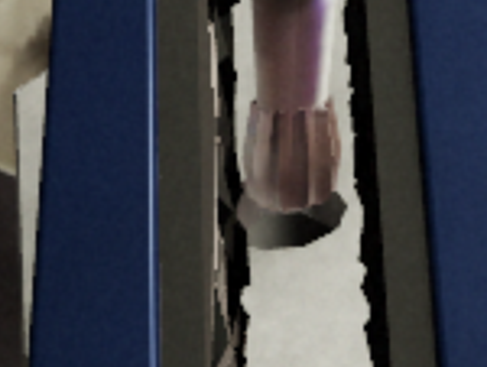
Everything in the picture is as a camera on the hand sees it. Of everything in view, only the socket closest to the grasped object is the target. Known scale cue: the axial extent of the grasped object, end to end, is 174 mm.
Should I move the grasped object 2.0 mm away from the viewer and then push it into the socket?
Not yet. Tilt the grasped object's back end 10° toward the viewer, pivoting on its leading end. Then make that move, and guide it straight in.
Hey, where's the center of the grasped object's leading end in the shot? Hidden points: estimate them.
x=293, y=202
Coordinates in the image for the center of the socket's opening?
x=280, y=208
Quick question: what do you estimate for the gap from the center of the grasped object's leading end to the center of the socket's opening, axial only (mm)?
7.4 mm
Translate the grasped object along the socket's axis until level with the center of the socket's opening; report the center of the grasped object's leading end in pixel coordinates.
x=296, y=229
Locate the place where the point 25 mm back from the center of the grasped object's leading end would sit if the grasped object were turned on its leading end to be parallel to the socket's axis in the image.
x=280, y=96
